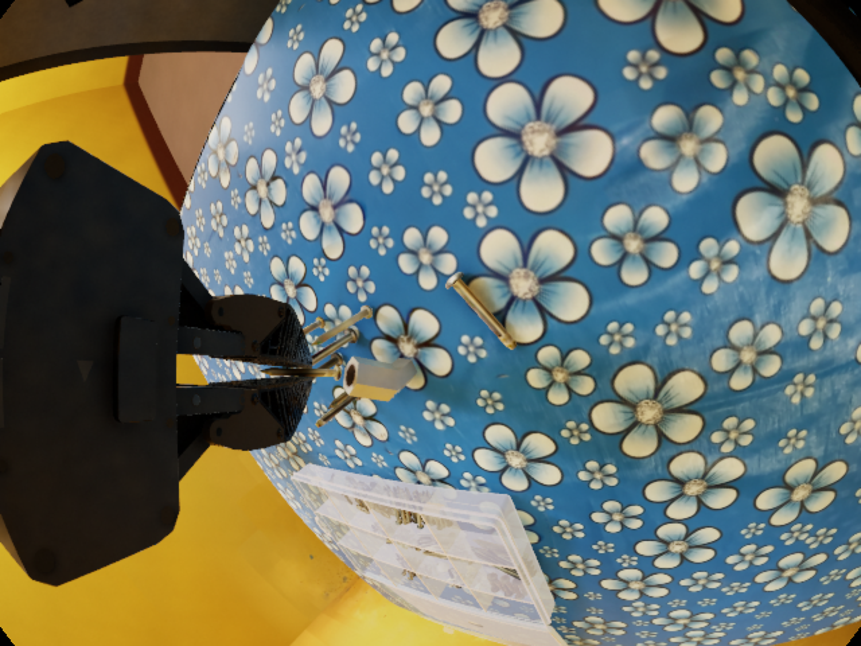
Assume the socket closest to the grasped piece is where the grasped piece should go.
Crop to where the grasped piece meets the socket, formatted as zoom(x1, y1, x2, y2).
zoom(260, 320, 400, 460)
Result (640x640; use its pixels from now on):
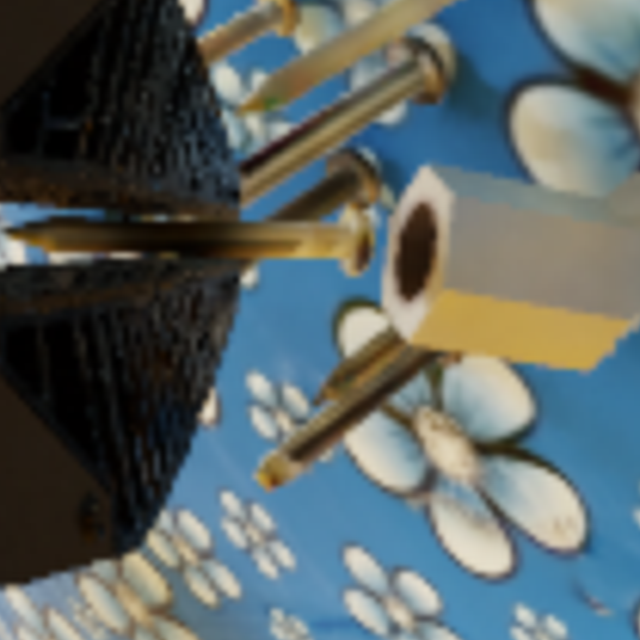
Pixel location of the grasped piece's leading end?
(369, 241)
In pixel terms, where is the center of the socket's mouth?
(415, 251)
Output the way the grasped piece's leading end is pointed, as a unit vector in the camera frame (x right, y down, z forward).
[0.83, 0.07, 0.55]
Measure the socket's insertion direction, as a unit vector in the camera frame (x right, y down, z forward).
[0.81, 0.23, 0.54]
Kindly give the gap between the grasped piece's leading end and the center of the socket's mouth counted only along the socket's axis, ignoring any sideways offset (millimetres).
5.3 mm
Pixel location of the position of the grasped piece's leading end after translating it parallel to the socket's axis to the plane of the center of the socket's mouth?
(407, 248)
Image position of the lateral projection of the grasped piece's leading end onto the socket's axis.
(377, 244)
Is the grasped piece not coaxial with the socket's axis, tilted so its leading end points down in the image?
No
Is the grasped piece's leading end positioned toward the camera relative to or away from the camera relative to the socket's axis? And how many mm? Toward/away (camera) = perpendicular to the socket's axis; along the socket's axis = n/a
Away, 3.1 mm
